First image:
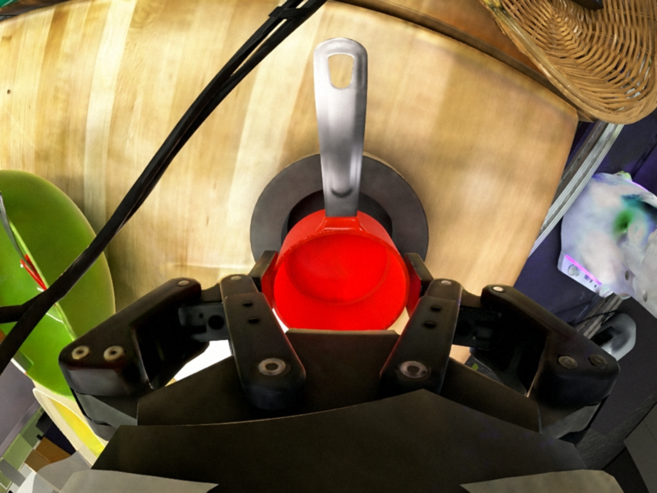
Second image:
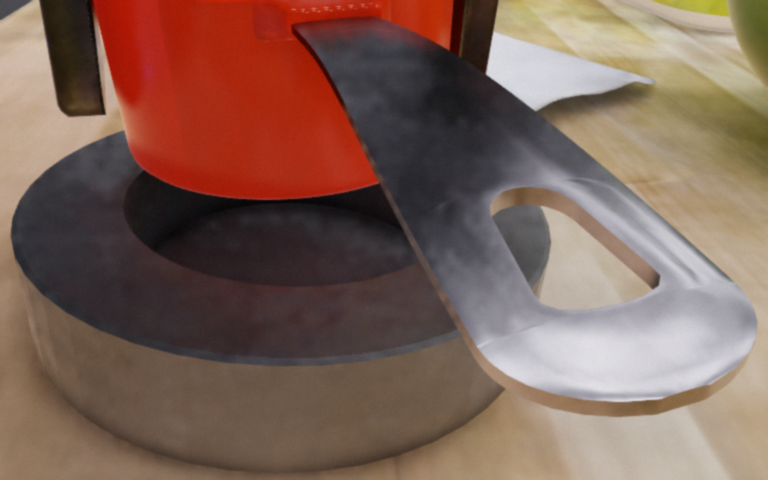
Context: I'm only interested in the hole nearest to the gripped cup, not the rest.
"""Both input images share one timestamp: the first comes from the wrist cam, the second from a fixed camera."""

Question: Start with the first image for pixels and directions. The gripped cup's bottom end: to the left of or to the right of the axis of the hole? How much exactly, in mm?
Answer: 0 mm
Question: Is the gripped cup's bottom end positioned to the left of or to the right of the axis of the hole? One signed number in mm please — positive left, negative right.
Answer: 0
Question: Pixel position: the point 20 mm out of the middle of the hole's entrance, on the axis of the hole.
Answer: (336,261)
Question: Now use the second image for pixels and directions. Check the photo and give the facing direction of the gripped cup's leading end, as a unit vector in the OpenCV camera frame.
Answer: [0.00, 0.86, 0.50]
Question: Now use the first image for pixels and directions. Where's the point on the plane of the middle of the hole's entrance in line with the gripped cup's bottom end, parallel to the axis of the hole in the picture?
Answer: (338,251)
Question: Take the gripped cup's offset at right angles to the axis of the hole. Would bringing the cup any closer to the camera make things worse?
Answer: No
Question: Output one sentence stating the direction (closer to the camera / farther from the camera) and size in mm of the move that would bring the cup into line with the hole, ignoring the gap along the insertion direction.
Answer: Move it 4 mm closer to the camera.
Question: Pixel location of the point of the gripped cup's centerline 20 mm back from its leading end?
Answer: (339,281)
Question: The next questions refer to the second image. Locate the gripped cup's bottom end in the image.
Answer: (290,134)
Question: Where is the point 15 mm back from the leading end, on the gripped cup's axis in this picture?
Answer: (284,58)
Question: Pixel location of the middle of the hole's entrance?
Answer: (295,195)
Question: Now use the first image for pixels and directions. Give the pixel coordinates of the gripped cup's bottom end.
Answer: (337,260)
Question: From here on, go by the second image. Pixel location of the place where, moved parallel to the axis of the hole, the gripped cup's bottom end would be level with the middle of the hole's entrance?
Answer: (289,185)
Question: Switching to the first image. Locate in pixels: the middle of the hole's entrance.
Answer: (338,244)
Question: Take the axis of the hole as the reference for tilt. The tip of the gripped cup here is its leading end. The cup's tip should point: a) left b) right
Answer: b
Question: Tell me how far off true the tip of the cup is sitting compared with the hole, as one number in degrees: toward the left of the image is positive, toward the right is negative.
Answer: 5°
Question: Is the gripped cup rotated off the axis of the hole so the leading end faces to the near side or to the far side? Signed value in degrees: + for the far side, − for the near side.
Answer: -1
